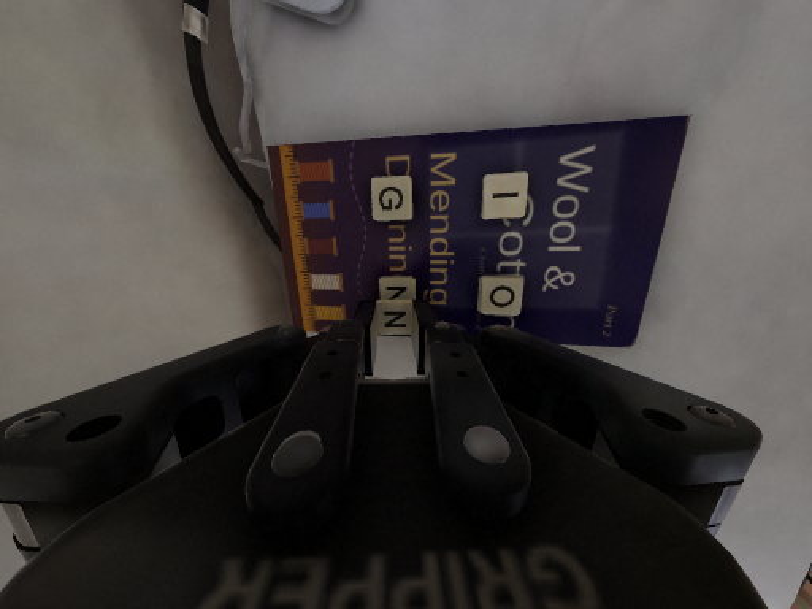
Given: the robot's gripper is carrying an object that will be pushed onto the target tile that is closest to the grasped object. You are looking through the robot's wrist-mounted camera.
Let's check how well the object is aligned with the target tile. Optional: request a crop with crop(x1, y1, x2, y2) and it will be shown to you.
crop(320, 220, 480, 380)
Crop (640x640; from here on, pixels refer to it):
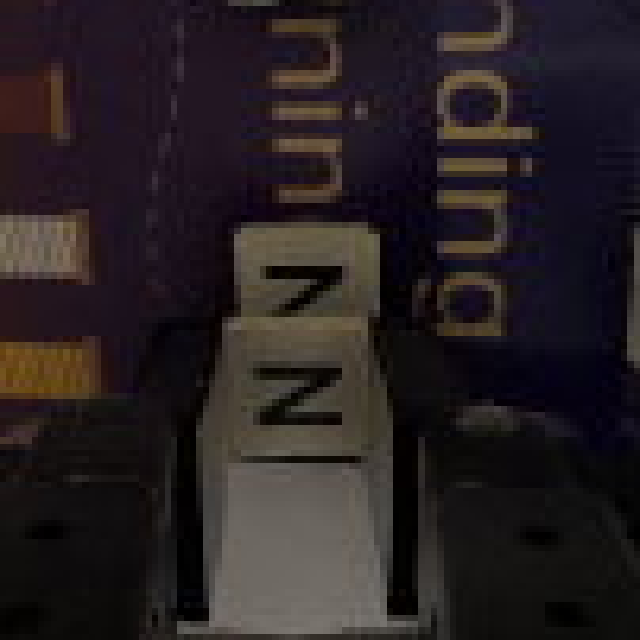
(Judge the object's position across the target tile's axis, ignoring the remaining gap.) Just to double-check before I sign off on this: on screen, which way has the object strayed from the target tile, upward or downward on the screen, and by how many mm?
Downward, 9.8 mm
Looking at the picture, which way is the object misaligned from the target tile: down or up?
Down
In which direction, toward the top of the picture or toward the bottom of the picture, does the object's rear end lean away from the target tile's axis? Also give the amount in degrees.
Hard to tell from this view: somewhere between 5.0 degrees down and 39.0 degrees down. A closer look or another angle would help.
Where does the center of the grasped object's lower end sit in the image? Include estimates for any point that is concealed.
[298, 379]
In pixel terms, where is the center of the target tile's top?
[305, 299]
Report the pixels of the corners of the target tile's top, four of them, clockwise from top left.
[231, 228], [374, 228], [377, 368], [239, 365]
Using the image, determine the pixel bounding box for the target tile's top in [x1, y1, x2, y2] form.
[231, 228, 377, 368]
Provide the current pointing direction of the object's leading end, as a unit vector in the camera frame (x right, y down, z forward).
[-0.05, -0.45, 0.89]
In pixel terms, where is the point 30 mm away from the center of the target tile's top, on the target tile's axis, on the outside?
[251, 366]
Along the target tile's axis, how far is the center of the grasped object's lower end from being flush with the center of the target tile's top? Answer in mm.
Unclear at this size: roughly 3 to 18 mm. A closer look would help.
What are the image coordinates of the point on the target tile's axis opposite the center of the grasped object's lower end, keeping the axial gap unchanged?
[297, 309]
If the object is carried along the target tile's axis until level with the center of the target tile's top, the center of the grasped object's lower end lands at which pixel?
[306, 367]
